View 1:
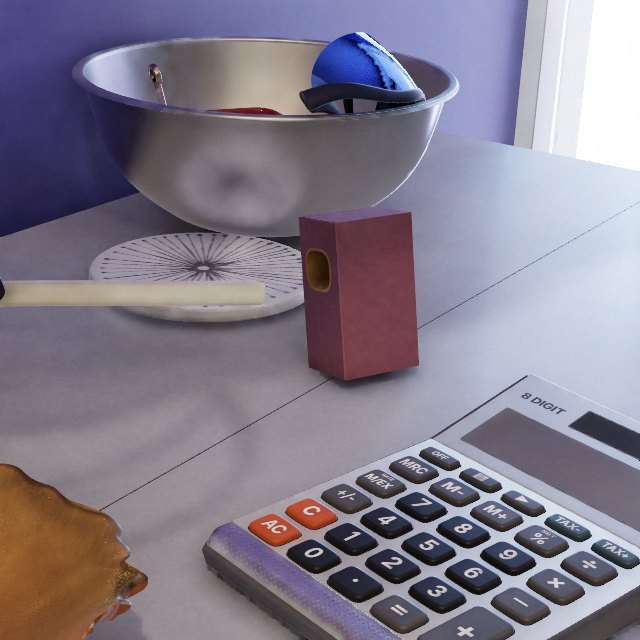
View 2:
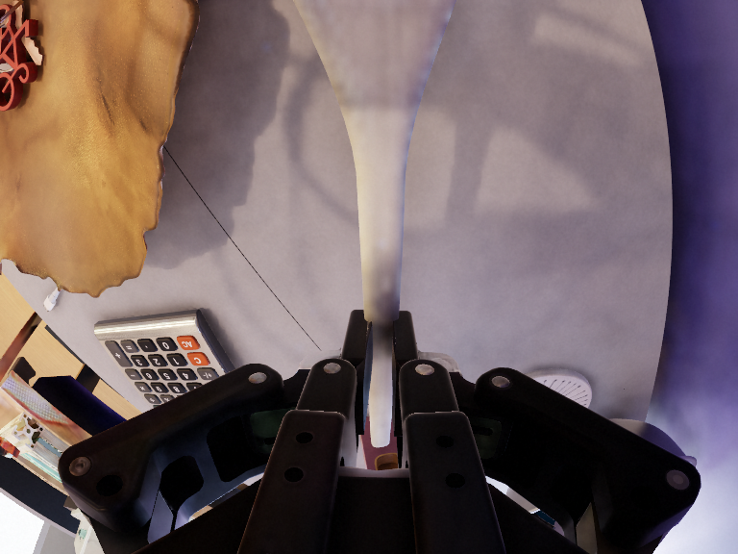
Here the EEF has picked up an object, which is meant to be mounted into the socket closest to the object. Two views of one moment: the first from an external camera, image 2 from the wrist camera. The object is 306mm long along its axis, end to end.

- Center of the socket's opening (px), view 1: (318, 269)
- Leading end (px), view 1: (259, 292)
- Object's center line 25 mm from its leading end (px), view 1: (199, 294)
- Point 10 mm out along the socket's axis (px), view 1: (295, 273)
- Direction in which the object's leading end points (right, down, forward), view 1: [0.86, -0.04, 0.52]
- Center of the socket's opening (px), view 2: (389, 464)
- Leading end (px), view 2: (380, 441)
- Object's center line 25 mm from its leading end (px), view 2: (380, 425)
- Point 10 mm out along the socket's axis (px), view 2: (389, 457)
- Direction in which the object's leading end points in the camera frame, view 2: [0.03, 0.73, 0.69]
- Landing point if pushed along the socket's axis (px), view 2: (380, 460)
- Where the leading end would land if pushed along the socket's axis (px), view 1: (325, 281)
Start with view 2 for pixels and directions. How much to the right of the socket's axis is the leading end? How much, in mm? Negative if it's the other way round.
-5.6
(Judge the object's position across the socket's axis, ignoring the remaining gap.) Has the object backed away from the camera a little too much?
Yes
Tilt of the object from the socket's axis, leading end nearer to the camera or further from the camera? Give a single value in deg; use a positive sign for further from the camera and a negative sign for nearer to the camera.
7
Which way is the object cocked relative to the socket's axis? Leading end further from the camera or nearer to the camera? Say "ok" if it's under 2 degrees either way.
Further
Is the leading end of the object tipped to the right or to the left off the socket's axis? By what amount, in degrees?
Left, 1 degree
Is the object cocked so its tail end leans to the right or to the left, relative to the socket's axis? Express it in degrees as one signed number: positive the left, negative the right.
-1
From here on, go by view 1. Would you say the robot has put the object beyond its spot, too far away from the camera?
No
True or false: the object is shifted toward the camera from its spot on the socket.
True
